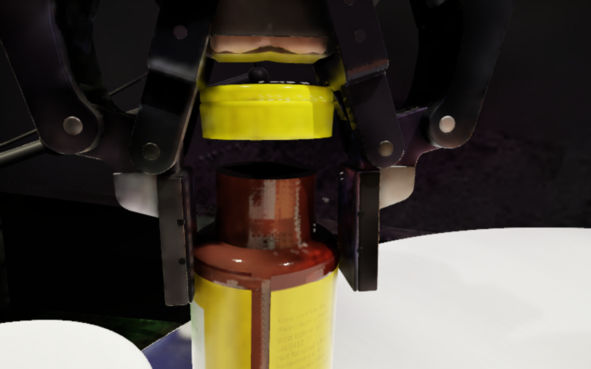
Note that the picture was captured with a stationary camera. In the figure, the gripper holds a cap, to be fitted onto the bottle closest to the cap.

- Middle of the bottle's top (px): (266, 169)
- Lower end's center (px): (268, 135)
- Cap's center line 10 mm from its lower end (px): (267, 103)
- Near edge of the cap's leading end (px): (268, 139)
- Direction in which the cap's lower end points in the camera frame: [0.01, 0.98, 0.18]
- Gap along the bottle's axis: 11 mm
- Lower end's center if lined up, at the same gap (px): (267, 135)
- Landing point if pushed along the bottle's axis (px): (267, 170)
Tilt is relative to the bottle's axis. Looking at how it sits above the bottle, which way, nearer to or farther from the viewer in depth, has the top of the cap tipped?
Away from the viewer
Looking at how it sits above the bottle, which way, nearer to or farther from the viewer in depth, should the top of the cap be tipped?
Toward the viewer
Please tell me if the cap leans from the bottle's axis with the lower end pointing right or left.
Right
